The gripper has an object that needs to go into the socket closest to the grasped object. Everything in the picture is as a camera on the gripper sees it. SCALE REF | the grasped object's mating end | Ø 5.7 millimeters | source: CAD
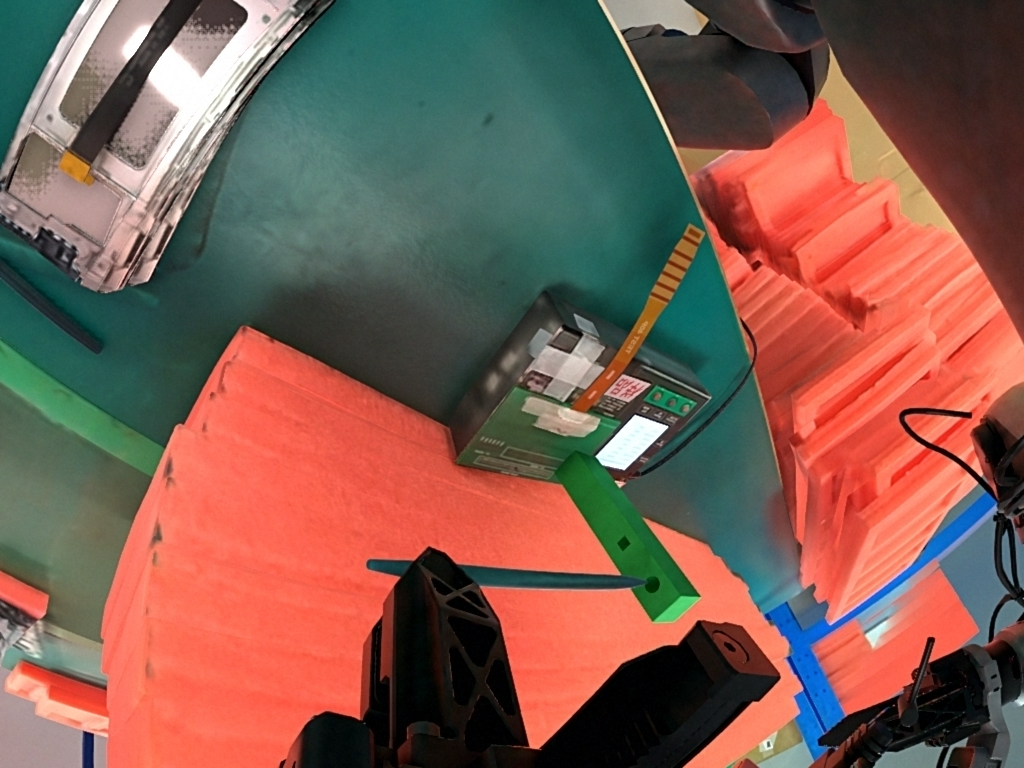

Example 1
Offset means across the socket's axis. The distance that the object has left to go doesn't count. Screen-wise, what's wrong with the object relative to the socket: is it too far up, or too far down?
It's too far up on the screen.
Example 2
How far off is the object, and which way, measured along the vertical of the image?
0.8 mm toward the top
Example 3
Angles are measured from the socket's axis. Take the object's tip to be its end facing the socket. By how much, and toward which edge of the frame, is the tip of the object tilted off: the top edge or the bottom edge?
2.9° toward the top edge
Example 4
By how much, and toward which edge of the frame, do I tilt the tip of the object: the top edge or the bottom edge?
2.9° toward the bottom edge
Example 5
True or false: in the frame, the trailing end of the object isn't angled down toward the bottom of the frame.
False
